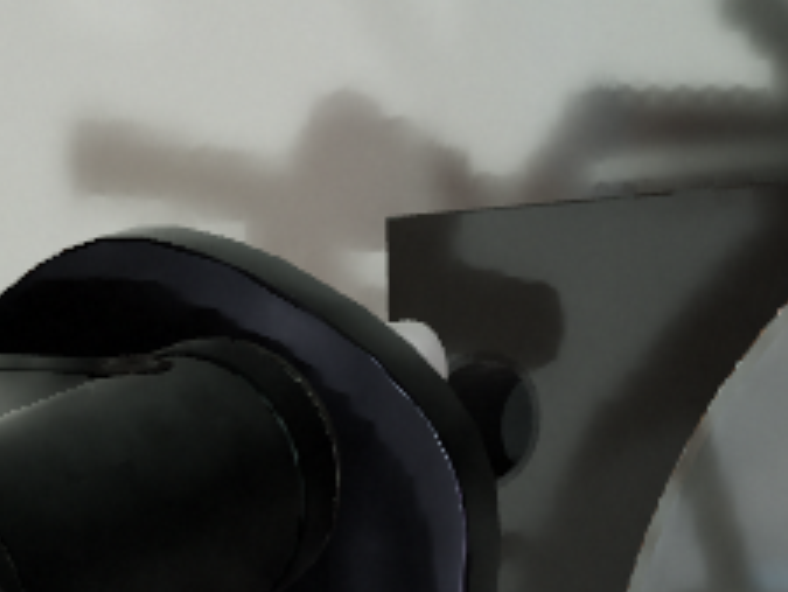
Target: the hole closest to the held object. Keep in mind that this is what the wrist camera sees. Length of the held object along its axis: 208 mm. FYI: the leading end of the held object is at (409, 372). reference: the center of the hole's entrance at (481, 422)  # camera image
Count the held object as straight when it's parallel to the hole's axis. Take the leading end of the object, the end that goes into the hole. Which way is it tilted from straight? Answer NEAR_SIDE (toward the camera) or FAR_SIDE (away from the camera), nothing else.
NEAR_SIDE
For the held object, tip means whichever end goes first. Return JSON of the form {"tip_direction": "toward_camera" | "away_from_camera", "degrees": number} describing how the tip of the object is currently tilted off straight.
{"tip_direction": "toward_camera", "degrees": 8}
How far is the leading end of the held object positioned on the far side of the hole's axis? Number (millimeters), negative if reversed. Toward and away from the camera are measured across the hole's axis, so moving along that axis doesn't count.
-8.9
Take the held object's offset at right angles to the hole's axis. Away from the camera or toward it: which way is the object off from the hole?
toward
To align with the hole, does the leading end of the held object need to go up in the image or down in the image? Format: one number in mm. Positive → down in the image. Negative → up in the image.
3.6
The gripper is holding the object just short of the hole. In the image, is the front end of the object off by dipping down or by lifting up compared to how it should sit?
up
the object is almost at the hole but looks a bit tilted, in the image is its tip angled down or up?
its tip is angled up.
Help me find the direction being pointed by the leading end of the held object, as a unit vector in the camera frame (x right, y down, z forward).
[0.59, 0.09, 0.80]
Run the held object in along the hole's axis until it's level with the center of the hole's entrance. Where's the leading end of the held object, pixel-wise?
(574, 387)
